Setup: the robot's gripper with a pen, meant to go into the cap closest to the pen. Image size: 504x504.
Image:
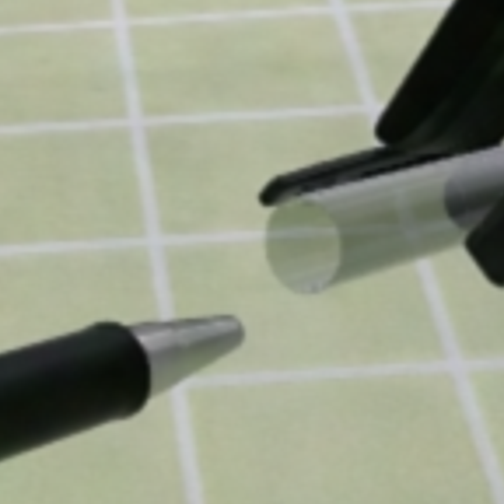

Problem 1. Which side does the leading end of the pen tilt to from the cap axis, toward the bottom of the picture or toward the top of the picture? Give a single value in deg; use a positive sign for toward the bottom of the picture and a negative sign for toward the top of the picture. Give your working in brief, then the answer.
Leading end at [232, 331]
20 mm back along its center line: [77, 381]
If it were straight, that would be at [78, 380]
The difference has a component of 0.4 px toward the bottom of the picture
At about 12.09 px/mm, that's 0.4 / 12.09 = 0.0 mm
Its tail end leans asin(0.0 / 20) = 0° that way
Final answer: 0
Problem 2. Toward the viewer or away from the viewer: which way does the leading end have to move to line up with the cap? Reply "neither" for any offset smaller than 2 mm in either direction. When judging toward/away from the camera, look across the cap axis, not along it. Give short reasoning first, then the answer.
Leading end at [232, 331], cap at [302, 246]
Gap along the axis ≈ 18.8 mm
Pushed straight in, it lands at [355, 292]
Its miss has a component of 38.7 px toward the viewer
Scale that way ≈ 8.21 px/mm
Offset = 38.7 / 8.21 = 4.7 mm
Final answer: Away
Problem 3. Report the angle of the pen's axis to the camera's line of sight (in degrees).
42 degrees
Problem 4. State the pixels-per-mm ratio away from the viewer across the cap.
8.1
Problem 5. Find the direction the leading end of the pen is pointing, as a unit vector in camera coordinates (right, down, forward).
[0.73, -0.29, 0.62]
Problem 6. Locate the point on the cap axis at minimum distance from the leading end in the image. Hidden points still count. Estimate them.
[178, 281]
